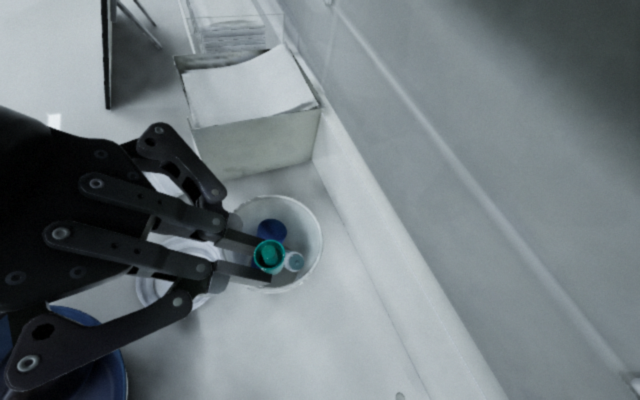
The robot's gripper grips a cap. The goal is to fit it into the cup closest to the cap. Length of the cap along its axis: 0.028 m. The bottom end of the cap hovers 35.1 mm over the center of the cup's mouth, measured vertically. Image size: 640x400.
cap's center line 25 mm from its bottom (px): [269, 253]
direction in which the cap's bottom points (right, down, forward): [-0.08, 0.49, 0.87]
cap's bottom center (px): [272, 263]

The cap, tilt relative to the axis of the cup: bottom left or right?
right
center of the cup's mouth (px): [273, 238]

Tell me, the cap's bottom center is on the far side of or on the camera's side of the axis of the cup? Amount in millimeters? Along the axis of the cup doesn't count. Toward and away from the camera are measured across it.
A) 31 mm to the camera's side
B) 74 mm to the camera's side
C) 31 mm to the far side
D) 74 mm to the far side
A

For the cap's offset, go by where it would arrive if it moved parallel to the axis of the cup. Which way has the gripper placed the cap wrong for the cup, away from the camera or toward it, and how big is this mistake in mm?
Toward the camera, 31 mm.
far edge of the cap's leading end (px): [272, 253]
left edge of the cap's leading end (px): [261, 264]
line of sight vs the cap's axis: 15.6°

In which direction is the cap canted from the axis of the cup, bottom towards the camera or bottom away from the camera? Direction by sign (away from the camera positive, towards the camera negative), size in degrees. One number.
-0.7
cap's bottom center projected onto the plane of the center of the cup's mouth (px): [273, 274]

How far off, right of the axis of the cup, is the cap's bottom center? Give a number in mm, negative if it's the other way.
-1
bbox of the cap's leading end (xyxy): [261, 253, 283, 275]
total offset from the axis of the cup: 31 mm
